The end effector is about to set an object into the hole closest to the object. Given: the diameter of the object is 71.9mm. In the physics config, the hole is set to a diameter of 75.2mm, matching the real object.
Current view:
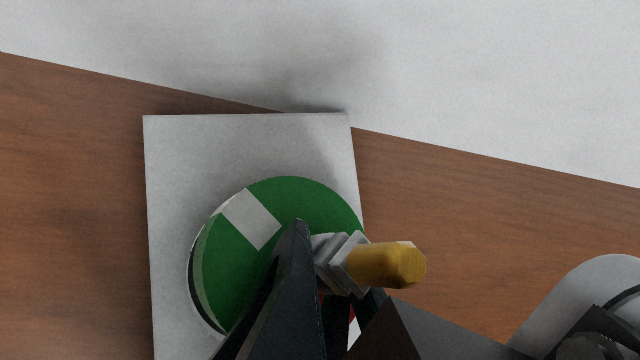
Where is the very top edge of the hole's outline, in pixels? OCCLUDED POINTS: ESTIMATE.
[269, 193]

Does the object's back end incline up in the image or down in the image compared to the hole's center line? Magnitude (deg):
0 deg

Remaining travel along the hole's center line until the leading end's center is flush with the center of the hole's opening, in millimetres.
Unclear from nearly end-on: probably 0 to 17 mm. A side view would help.

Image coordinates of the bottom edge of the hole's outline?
[266, 353]

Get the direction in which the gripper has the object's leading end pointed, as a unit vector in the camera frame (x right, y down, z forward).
[-0.41, 0.18, 0.89]

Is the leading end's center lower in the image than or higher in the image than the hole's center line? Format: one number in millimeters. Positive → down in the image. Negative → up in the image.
-4.0

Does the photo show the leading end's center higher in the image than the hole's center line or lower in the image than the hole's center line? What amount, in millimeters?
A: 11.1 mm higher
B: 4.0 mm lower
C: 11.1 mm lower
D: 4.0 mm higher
D

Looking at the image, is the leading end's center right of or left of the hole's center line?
right

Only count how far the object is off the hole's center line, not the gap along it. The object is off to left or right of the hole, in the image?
Right

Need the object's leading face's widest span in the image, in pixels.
158 px

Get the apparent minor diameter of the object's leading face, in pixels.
147 px

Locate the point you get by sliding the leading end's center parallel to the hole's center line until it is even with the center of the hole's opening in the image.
[269, 262]

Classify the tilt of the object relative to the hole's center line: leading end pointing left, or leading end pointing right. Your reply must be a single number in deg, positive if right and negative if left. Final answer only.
-8

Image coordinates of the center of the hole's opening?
[268, 270]

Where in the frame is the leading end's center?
[272, 262]

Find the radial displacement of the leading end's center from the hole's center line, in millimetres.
4.1 mm
